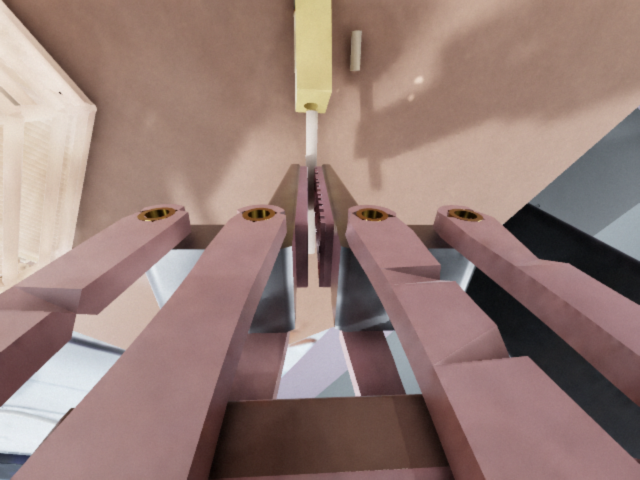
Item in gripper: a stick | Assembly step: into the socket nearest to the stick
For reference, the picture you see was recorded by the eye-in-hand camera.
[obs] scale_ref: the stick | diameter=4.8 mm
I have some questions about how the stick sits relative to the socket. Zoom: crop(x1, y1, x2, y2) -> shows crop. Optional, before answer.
crop(240, 70, 360, 190)
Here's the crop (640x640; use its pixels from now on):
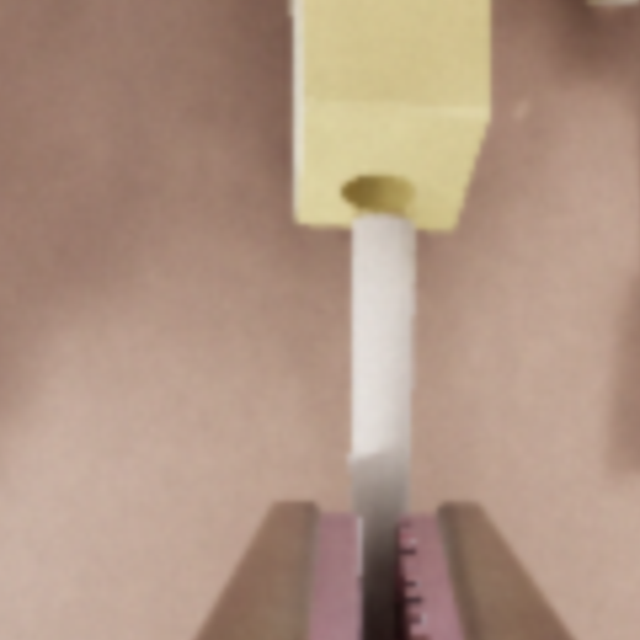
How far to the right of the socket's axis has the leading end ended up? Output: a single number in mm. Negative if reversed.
0
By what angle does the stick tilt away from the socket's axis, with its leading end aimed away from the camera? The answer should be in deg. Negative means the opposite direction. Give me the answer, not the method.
-13
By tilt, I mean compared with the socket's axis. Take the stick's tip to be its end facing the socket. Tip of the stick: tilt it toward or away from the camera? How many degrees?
Away, 13°
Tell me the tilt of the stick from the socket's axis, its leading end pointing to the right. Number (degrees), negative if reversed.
2
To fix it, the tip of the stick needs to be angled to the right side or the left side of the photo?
It needs to be angled to the left side.
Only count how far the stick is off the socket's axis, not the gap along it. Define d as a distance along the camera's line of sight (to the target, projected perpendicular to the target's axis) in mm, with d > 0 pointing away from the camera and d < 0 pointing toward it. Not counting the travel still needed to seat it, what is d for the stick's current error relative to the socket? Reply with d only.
3
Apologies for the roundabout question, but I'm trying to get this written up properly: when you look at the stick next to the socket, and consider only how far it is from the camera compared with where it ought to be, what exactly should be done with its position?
Move it closer to the camera
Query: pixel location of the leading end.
(383, 222)
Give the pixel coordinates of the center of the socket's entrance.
(379, 193)
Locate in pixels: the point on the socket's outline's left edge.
(340, 193)
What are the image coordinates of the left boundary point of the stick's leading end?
(352, 221)
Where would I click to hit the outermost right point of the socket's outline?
(417, 193)
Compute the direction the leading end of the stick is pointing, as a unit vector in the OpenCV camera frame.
[0.02, -0.96, -0.29]
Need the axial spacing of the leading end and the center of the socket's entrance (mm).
1 mm
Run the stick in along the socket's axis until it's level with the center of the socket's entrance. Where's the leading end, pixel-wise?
(383, 210)
